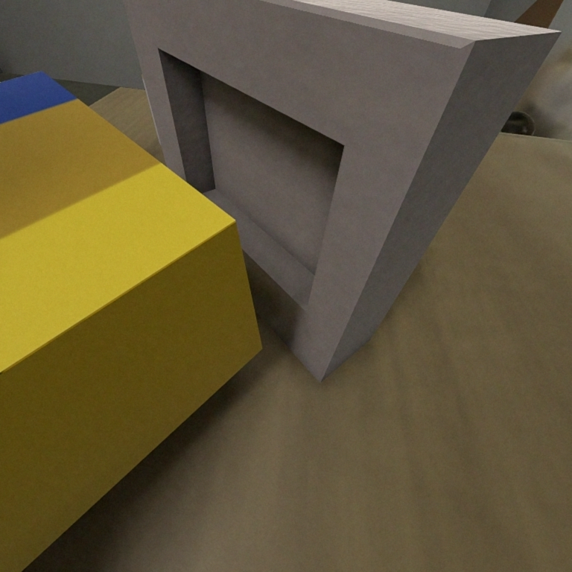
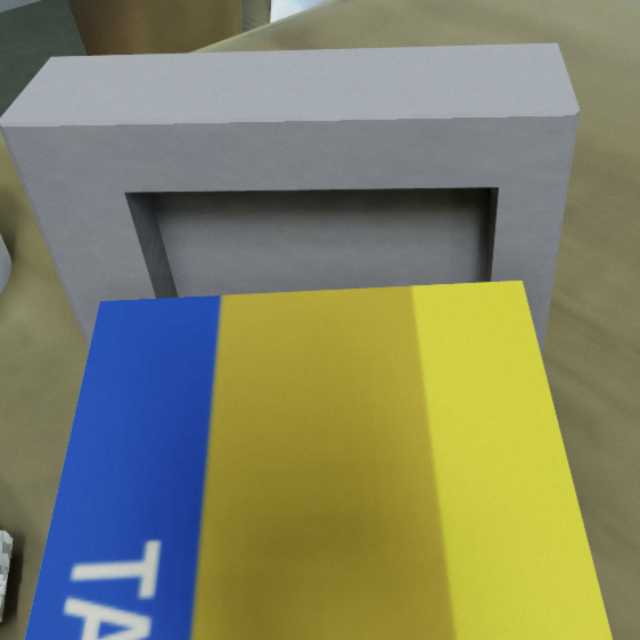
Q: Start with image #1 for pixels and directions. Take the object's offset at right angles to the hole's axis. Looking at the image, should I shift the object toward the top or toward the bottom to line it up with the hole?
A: Shift it toward the top of the image.
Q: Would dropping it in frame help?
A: No
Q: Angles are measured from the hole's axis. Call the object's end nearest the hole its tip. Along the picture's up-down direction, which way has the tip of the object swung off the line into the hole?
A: Upward
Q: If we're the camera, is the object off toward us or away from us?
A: toward us
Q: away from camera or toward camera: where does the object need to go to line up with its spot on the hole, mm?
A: away from camera, 1 mm
